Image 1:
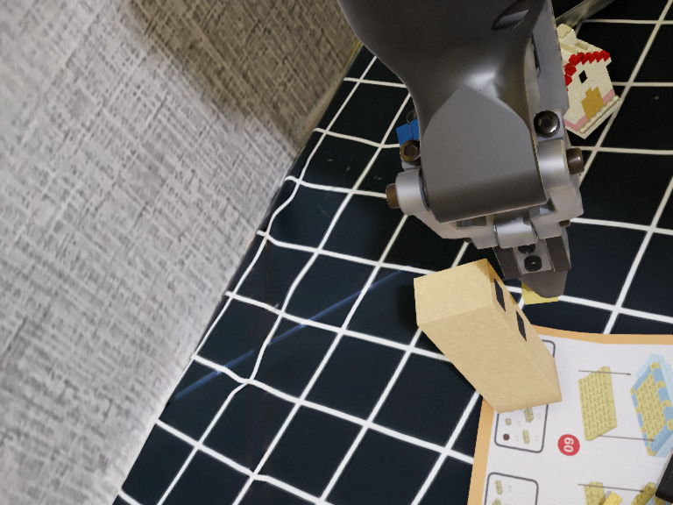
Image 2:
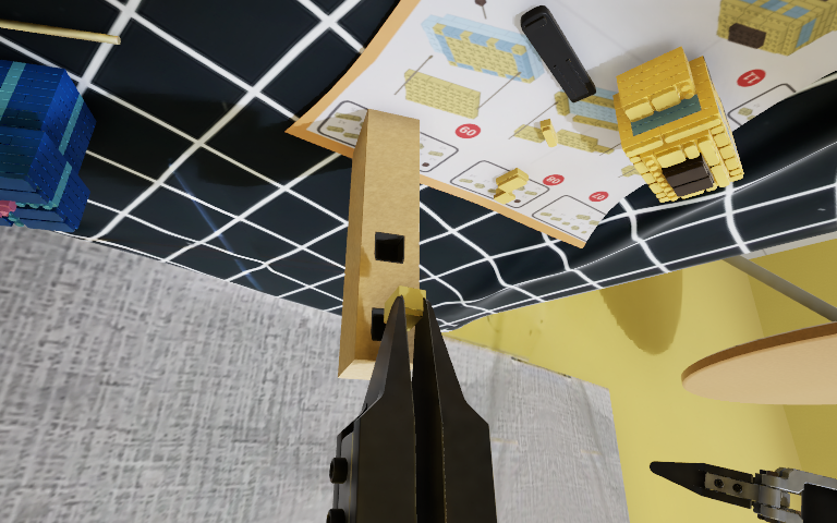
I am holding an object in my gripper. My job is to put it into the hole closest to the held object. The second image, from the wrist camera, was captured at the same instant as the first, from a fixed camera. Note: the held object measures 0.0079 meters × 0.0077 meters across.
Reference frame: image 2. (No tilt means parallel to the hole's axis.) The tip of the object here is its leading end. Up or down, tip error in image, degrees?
Down 7°
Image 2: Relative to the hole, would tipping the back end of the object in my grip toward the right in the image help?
No
